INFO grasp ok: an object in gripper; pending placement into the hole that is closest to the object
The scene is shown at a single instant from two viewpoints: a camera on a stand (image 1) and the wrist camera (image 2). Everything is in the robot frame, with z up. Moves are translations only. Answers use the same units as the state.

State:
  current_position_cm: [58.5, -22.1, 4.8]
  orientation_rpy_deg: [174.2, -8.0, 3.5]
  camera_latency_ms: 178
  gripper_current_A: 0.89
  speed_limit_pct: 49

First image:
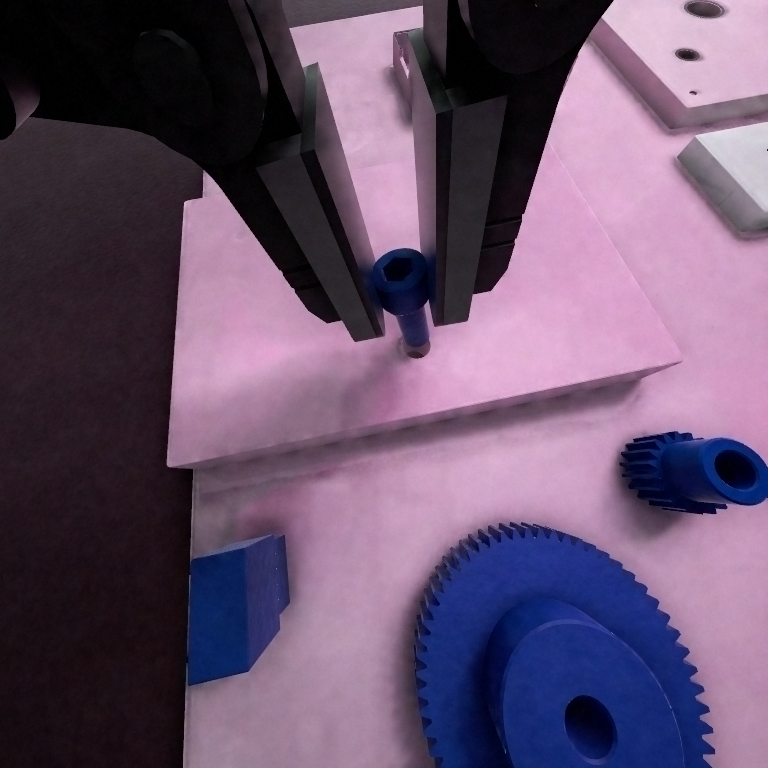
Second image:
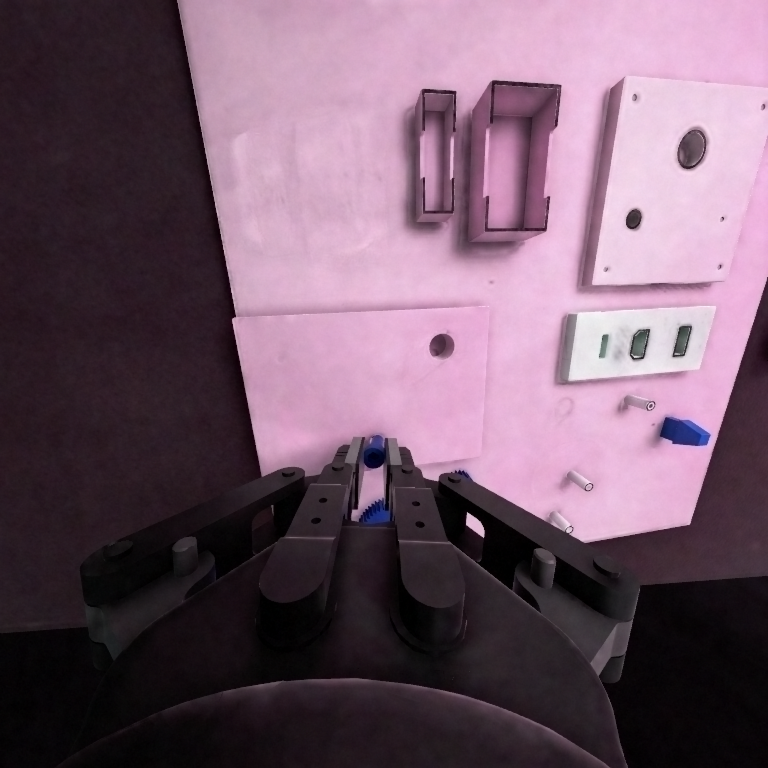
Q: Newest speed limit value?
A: 49%
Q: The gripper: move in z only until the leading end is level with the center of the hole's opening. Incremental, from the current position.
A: [0.0, 0.0, -0.2]
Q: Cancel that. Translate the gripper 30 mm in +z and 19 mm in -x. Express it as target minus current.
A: [-1.9, 0.0, 3.0]
